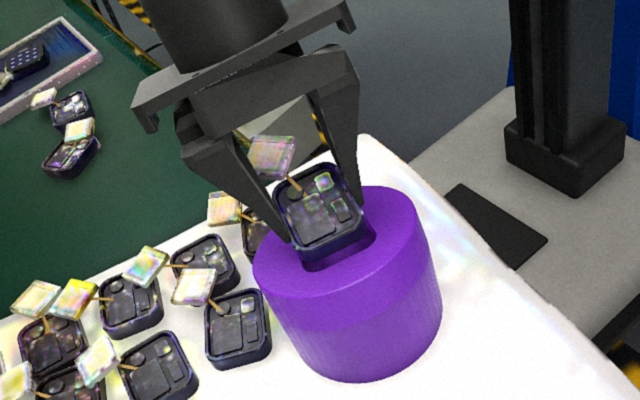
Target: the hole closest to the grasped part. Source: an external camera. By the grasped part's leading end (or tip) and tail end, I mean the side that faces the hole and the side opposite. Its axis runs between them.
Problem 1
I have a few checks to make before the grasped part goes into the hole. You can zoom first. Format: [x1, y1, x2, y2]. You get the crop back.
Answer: [250, 160, 420, 330]
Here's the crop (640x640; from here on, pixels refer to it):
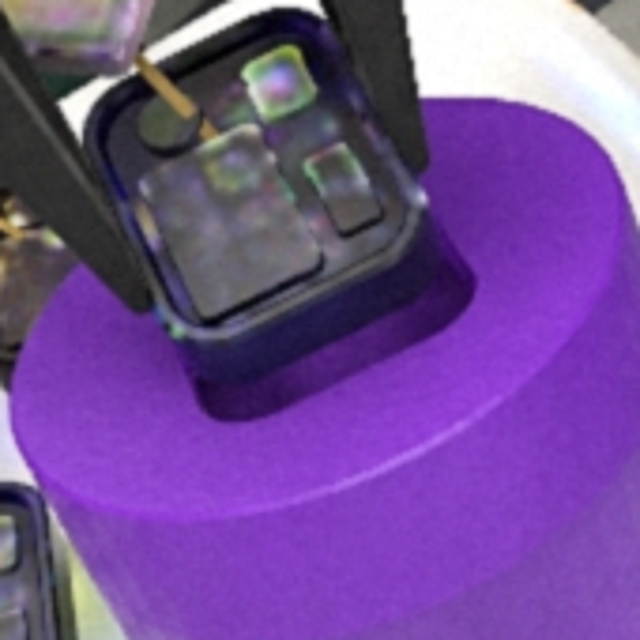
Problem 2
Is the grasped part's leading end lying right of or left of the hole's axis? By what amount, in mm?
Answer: 0.4 mm left
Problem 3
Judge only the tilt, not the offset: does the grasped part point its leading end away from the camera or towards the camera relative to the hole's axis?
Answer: Away
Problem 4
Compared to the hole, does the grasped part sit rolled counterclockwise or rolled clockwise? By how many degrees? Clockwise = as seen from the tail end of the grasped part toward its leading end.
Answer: 1° clockwise
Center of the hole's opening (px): (307, 286)
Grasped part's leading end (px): (270, 213)
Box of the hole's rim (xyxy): [140, 148, 496, 443]
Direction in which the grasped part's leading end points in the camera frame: [0.26, 0.53, 0.81]
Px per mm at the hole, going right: 6.9
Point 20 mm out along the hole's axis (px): (256, 177)
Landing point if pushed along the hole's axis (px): (304, 286)
